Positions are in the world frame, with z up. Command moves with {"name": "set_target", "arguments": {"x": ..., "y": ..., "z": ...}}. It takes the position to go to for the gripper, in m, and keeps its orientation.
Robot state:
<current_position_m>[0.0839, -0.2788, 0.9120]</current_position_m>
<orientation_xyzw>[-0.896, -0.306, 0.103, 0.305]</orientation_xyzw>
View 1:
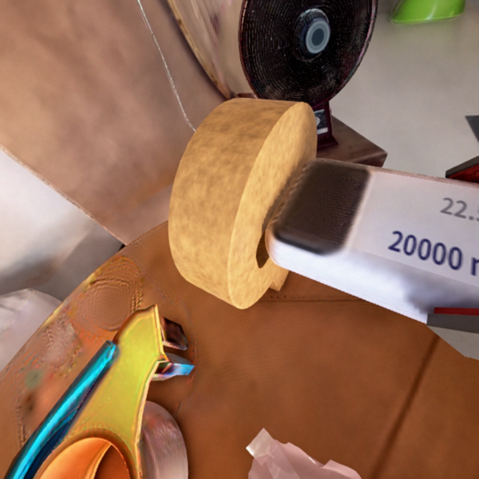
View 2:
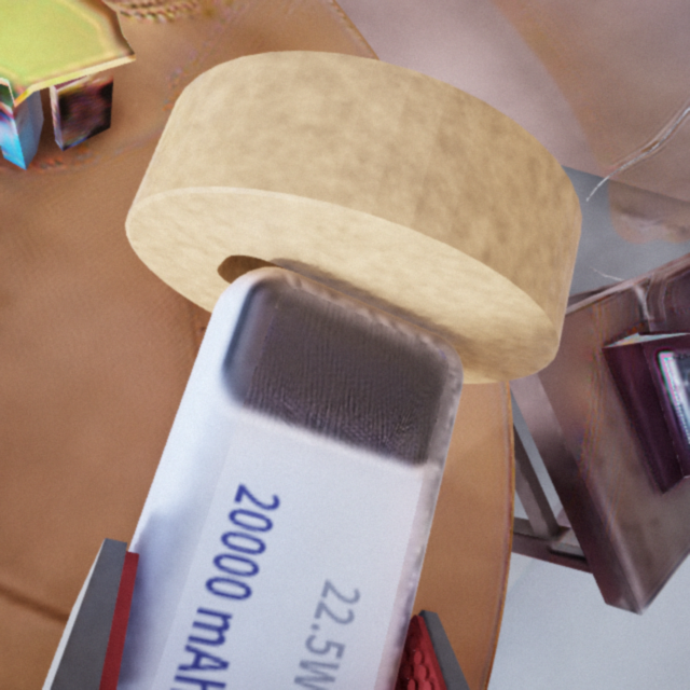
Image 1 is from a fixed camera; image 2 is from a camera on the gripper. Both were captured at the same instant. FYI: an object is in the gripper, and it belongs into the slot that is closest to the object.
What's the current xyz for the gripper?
[0.0839, -0.2788, 0.9120]
